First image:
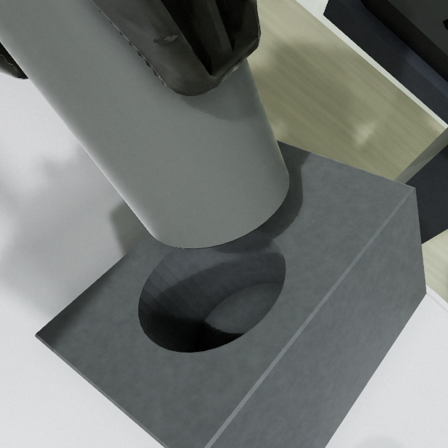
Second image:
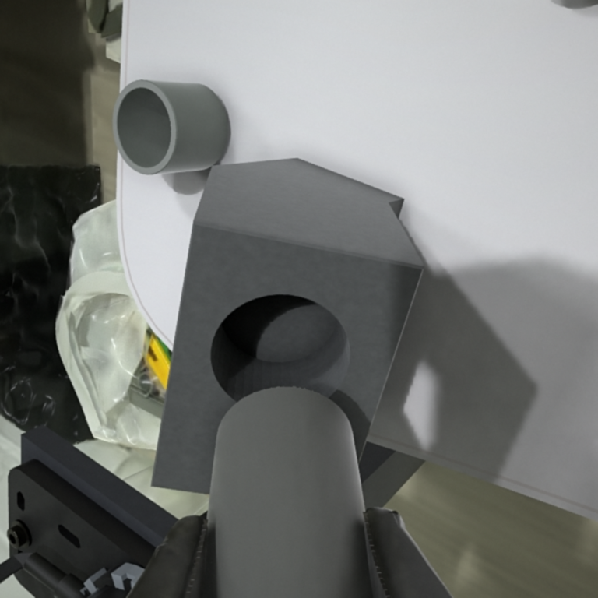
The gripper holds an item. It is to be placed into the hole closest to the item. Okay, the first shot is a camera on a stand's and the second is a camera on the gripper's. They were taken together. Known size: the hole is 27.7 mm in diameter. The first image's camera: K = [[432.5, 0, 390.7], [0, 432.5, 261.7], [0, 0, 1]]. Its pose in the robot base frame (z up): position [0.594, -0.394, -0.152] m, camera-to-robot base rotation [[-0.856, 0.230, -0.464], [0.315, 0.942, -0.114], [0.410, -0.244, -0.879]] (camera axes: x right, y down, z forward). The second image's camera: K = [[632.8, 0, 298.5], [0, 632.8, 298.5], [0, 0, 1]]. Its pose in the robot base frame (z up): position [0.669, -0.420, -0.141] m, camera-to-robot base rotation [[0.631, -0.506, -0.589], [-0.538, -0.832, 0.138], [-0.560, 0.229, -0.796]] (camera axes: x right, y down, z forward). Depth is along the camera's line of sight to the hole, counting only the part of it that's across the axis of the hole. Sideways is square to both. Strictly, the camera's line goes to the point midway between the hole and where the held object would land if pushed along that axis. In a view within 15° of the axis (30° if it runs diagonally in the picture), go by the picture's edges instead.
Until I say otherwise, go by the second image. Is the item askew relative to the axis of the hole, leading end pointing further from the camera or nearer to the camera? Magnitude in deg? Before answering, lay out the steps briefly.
If it were straight, the item would be seen about 38° from end-on
It's seen about 41° from end-on
Its back end leans 41 - 38 = 3° further from the camera, so its leading end points nearer to the camera
=> 3° nearer
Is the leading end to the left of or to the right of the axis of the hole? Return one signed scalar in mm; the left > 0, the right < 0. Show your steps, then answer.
Leading end at [284, 440], hole at [280, 357]
Gap along the axis ≈ 11.0 mm
Pushed straight in, it lands at [283, 406]
Its miss has a component of 1.8 px to the right
Scale that way ≈ 4.92 px/mm
Offset = 1.8 / 4.92 = 0.4 mm
=> -0.4
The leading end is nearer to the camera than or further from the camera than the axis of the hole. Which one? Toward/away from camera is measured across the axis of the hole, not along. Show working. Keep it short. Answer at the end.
The second image: leading end at [284, 440], hole at [280, 357]
The first image: leading end at [219, 195], hole at [212, 283]
Let g be the gap along the axis, d the offset away from the second image's camera, and s the offset to the right in the second image
s ≈ 0.4 mm
In the second image it looks 15.9 mm out along the axis: 0.51 g + 0.86 d = 15.9
In the first image it looks 10.3 mm across the axis (right is positive): 0.88 d - 0.48 s = 10.3
Solving: g = 11.1 mm, d = 11.9 mm
=> Further
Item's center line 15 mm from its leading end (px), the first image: [179, 122]
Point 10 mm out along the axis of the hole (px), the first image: [185, 250]
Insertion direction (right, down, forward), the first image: [0.12, 0.59, 0.80]
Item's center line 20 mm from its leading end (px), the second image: [286, 522]
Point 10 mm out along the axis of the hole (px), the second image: [281, 385]
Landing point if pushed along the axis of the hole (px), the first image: [243, 234]
